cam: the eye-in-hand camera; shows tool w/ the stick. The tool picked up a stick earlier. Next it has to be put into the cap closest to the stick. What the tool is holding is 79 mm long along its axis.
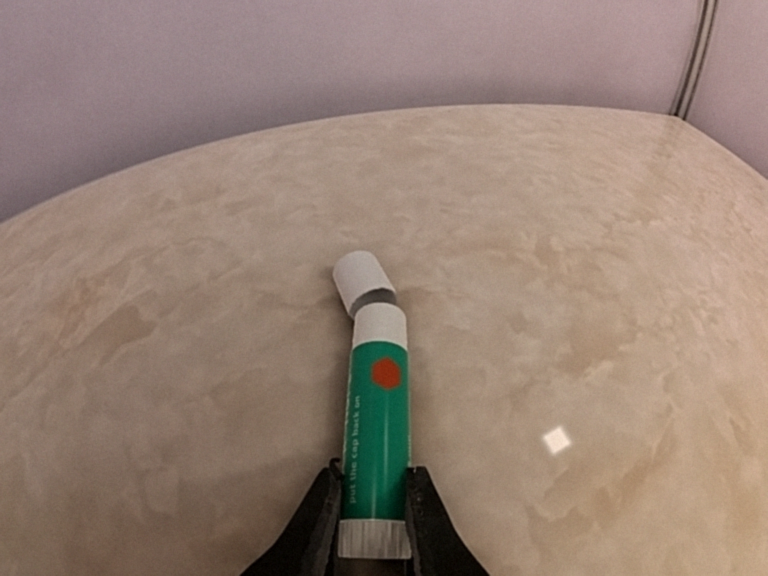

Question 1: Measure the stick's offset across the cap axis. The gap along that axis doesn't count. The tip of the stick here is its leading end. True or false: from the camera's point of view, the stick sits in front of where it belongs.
True

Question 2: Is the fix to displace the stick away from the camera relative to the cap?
Yes

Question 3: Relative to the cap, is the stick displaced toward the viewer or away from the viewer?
Toward the viewer

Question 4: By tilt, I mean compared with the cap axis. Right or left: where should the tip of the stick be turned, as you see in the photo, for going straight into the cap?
left

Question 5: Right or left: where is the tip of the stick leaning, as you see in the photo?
right

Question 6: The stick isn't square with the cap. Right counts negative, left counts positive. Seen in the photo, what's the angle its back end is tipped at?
22°
